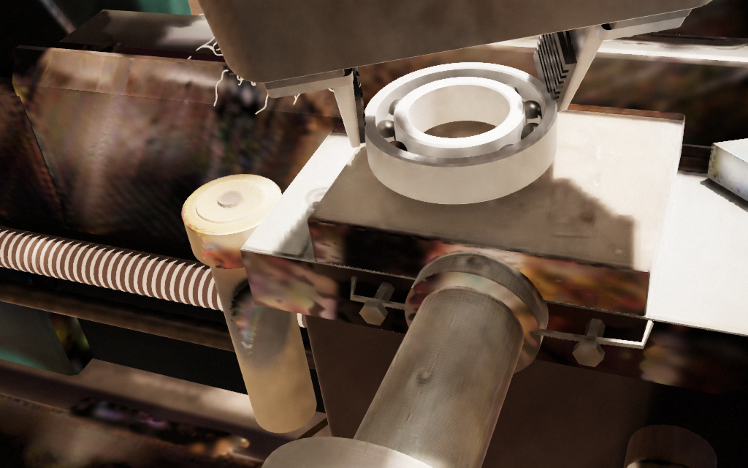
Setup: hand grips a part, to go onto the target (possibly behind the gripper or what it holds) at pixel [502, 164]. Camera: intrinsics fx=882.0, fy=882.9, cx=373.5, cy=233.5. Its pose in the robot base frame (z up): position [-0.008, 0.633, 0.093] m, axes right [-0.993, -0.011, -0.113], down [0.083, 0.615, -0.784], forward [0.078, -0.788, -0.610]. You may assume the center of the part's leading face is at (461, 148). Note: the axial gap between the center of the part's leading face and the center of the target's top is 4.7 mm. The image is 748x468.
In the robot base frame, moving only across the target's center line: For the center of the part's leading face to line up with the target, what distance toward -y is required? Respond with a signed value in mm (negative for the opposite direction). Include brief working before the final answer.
Move to the right ≈ 15.1 mm, along [-1.00, 0.06, 0.00]
Move away from the viewer ≈ -5.7 mm, along [-0.06, -1.00, 0.00]
y: 15.1 × 0.06 + -5.7 × -1.0 = 6.6 mm
Answer: -6.6
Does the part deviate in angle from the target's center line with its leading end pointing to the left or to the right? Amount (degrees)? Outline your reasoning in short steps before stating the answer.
Leading end at (461, 148)
10 mm back along its center line: (459, 125)
If it were straight, that would be at (459, 125)
The difference has a component of 0.1 px to the left
At about 2.74 px/mm, that's 0.1 / 2.74 = 0.0 mm
Its tail end leans asin(0.0 / 10) = 0° that way
Answer: 0°
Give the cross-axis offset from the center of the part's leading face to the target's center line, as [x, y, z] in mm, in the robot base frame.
[-14.8, 6.6, 0.0]
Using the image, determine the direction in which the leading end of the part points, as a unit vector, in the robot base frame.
[-0.01, -0.02, -1.00]
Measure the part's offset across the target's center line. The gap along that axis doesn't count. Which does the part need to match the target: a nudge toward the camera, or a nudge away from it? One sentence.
It needs a nudge toward the camera.
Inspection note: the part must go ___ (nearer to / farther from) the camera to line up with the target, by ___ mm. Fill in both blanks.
Nearer to, 5.7 mm
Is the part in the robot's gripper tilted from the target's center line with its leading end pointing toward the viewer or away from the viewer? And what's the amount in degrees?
Away, 1°
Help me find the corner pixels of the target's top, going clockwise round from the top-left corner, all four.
(397, 87), (686, 113), (651, 273), (303, 220)
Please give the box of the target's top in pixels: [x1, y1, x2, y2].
[303, 87, 686, 273]
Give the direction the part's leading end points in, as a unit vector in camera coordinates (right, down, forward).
[0.12, 0.77, 0.63]
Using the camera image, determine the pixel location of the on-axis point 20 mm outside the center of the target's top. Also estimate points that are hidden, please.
(501, 118)
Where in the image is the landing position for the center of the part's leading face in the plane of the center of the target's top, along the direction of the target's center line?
(461, 158)
